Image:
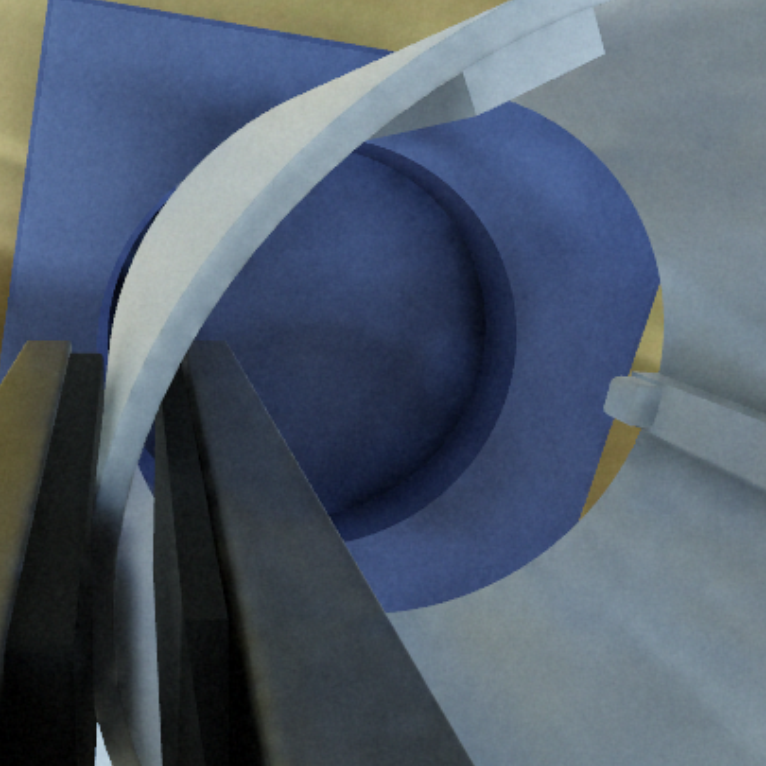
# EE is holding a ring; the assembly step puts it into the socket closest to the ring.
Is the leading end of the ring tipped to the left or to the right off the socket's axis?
left

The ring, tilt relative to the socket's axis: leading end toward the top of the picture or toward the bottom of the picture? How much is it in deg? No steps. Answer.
up, 4.4°

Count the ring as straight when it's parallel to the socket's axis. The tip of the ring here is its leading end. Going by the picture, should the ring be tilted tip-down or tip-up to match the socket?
tip-down

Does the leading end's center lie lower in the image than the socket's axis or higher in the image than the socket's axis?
higher

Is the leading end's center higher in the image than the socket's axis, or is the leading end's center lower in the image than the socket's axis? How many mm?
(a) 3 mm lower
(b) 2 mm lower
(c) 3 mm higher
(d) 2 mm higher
c
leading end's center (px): (392, 378)
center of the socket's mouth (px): (301, 354)
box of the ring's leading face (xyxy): [108, 69, 677, 624]
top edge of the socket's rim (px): (312, 135)
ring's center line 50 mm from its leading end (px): (590, 535)
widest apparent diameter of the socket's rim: 424 px
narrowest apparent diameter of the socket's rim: 405 px
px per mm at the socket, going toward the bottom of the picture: 4.9
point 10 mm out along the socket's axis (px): (307, 362)
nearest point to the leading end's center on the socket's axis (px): (337, 400)
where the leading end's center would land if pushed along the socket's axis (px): (340, 337)
